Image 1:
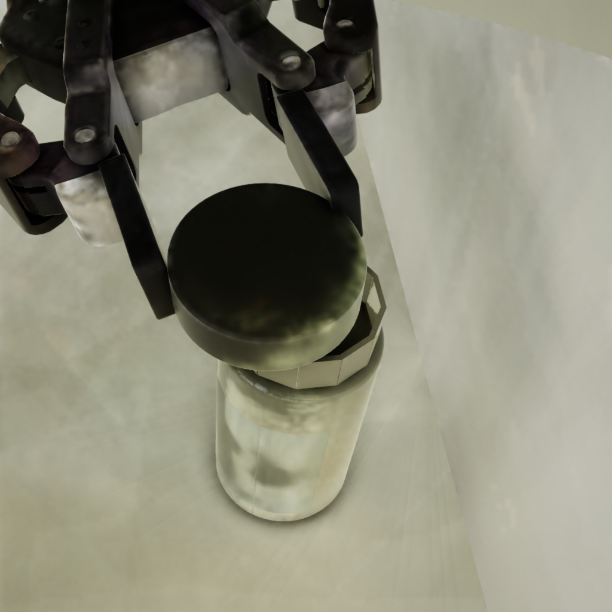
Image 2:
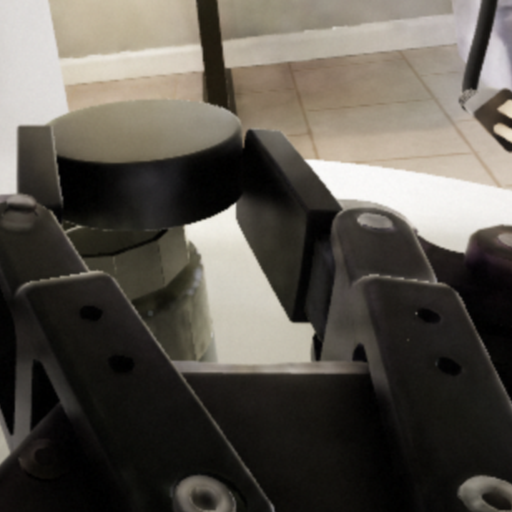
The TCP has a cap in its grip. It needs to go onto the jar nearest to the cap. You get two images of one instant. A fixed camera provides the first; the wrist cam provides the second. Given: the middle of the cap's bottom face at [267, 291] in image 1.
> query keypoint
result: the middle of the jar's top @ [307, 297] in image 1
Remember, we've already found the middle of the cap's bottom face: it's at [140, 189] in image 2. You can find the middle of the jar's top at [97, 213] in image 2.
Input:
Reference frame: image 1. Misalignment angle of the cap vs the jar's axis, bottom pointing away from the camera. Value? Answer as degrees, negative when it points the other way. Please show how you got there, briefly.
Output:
If it were straight, the cap would be seen about 38° from end-on
It's seen about 34° from end-on
Its top leans 38 - 34 = 4° nearer to the camera, so its bottom points further from the camera
Answer: +4

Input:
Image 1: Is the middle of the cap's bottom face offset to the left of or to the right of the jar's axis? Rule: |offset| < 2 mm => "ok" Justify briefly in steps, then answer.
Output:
Bottom at [267, 291], jar at [307, 297]
Gap along the axis ≈ 4.5 mm
Pushed straight on, it lands at [266, 302]
Its miss has a component of 40.6 px to the left
Scale that way ≈ 4.14 px/mm
Offset = 40.6 / 4.14 = 9.8 mm
Answer: left

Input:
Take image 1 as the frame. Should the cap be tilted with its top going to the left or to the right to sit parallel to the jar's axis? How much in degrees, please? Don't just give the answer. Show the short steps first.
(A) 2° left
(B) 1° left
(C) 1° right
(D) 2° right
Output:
Bottom at [267, 291]
10 mm back along its center line: [267, 266]
If it were straight, that would be at [269, 264]
The difference has a component of 1.5 px to the left
At about 4.43 px/mm, that's 1.5 / 4.43 = 0.3 mm
Its top leans asin(0.3 / 10) = 2° that way, so its bottom points to the right
Answer: D

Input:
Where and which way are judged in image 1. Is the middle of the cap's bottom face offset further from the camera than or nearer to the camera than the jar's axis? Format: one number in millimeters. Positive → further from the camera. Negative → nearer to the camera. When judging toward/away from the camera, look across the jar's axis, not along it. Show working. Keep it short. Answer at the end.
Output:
Image 1: bottom at [267, 291], jar at [307, 297]
Image 2: bottom at [140, 189], jar at [97, 213]
Let g be the gap along the axis, d the offset away from image 1's camera, and s the offset to the right in image 1
s ≈ -9.8 mm
In image 1 it looks -0.1 mm out along the axis: 0.61 g + 0.79 d + 0.03 s = -0.1
In image 2 it looks 3.5 mm out along the axis: 0.89 g - 0.42 d + 0.19 s = 3.5
Solving: g = 4.5 mm, d = -3.2 mm
Answer: -3.2
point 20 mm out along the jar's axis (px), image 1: [315, 242]
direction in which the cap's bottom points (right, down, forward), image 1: [-0.05, 0.54, 0.84]
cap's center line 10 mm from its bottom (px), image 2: [136, 146]
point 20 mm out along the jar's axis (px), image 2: [82, 130]
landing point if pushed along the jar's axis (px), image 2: [143, 207]

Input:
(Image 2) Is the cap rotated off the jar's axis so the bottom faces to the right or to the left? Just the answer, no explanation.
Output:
left
